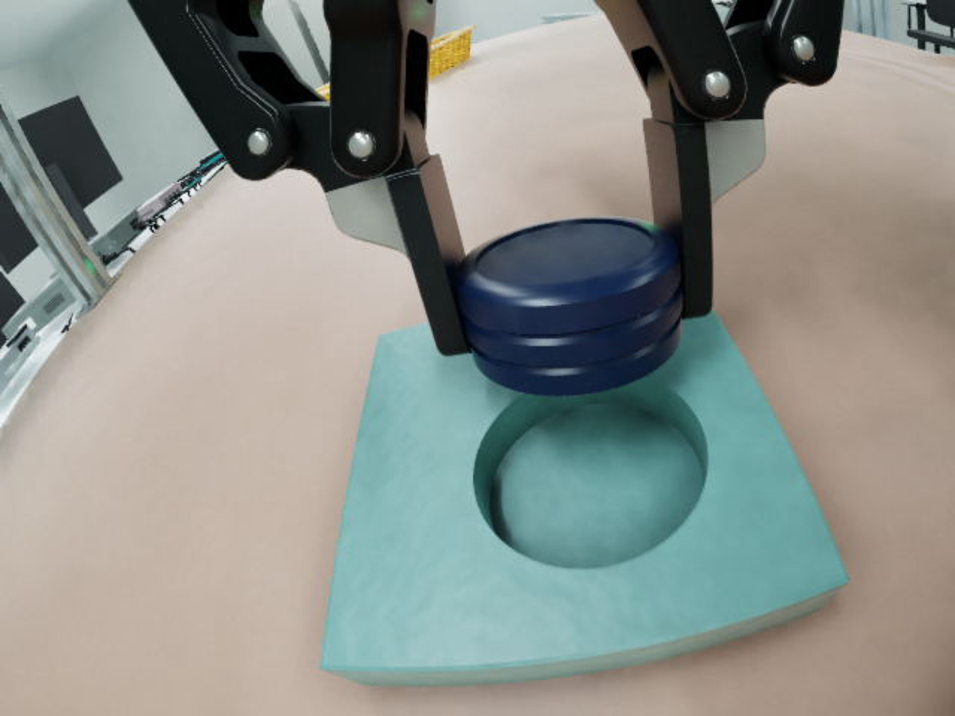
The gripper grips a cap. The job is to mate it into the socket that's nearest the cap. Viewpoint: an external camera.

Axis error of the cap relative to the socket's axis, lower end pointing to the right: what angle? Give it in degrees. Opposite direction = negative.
-4

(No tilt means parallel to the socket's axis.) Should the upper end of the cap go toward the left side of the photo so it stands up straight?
Yes

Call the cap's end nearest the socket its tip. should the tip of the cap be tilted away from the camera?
yes

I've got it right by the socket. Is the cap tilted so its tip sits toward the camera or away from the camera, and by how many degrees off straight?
Tip toward the camera, 11°

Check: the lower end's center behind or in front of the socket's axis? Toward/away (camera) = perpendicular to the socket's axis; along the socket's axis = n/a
Behind

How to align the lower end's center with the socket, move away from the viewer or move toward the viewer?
Toward

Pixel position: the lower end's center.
(576, 334)

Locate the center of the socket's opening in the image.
(588, 455)

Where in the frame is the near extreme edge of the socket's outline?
(606, 566)

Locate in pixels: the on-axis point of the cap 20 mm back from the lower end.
(563, 246)

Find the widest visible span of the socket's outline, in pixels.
237 px

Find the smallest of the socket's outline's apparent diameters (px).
196 px

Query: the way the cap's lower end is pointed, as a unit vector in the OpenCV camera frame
[0.22, 0.84, 0.50]

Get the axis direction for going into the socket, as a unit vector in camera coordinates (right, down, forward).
[0.30, 0.71, 0.64]

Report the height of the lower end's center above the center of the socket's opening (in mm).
10.4 mm

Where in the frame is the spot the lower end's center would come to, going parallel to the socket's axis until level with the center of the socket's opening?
(583, 368)
